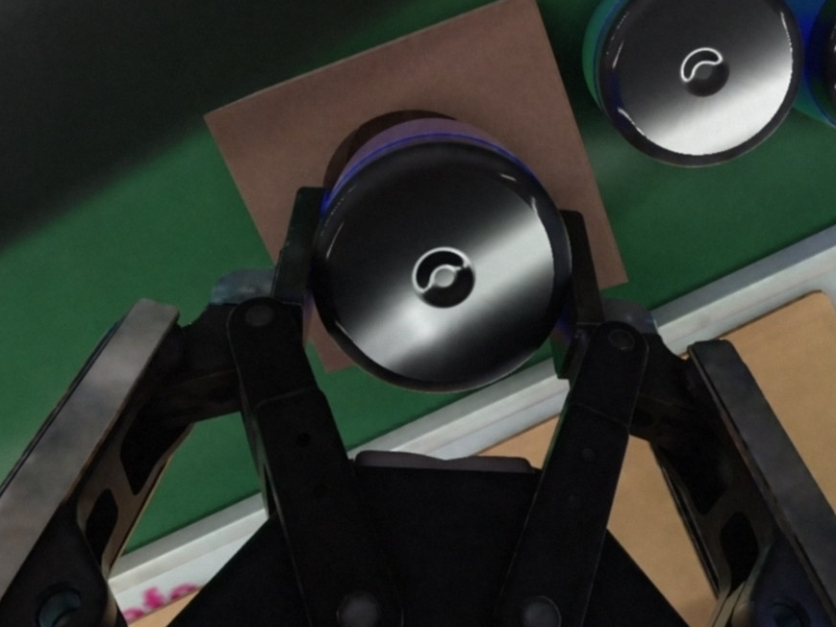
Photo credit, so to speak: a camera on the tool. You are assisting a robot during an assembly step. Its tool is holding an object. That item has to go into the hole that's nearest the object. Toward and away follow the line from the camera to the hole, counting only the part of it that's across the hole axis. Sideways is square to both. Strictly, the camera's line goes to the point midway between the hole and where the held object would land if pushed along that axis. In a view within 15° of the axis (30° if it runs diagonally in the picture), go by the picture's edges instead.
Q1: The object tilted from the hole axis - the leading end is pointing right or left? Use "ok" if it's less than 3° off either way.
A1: Left

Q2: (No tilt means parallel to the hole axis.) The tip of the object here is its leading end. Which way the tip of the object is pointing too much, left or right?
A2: It points too much to the left.

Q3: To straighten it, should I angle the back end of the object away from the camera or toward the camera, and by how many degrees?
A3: Away from the camera, 8 degrees

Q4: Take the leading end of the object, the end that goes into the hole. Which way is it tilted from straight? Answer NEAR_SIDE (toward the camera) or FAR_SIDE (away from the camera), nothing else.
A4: FAR_SIDE

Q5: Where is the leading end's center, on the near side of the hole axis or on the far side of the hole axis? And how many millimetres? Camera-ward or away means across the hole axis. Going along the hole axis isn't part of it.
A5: 3.1 mm to the near side

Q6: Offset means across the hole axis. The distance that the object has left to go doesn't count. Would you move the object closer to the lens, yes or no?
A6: No
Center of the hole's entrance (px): (416, 204)
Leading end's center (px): (434, 219)
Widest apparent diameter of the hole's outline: 193 px
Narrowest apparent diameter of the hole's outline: 180 px
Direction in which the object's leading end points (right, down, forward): [-0.10, -0.21, 0.97]
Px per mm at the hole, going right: 3.2
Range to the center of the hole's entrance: 21.9 cm
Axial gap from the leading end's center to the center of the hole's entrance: 15.4 mm
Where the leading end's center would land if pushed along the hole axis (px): (439, 203)
